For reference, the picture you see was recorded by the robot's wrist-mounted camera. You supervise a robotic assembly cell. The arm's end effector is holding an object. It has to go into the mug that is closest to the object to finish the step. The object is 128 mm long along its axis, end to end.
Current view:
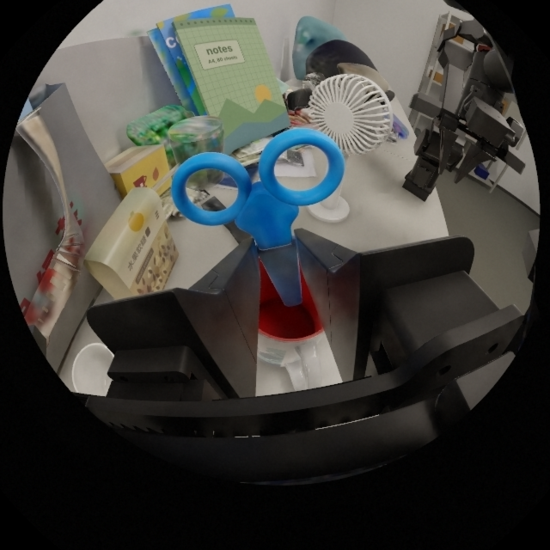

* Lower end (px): (293, 302)
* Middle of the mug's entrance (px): (289, 289)
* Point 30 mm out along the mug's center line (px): (294, 267)
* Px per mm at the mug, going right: 1.3
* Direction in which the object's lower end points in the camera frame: [0.19, 0.50, 0.85]
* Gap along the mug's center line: 1 mm
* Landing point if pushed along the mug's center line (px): (293, 303)
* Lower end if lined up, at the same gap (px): (289, 289)
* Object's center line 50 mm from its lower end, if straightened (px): (304, 263)
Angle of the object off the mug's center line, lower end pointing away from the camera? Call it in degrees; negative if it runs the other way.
6
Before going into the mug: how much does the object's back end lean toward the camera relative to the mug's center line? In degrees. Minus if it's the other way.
6
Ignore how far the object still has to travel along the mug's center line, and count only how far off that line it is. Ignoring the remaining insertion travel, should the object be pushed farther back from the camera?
Yes.
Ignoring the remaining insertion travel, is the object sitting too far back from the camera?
No.
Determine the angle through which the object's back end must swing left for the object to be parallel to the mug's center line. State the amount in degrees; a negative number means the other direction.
-13
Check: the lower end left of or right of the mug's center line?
Right
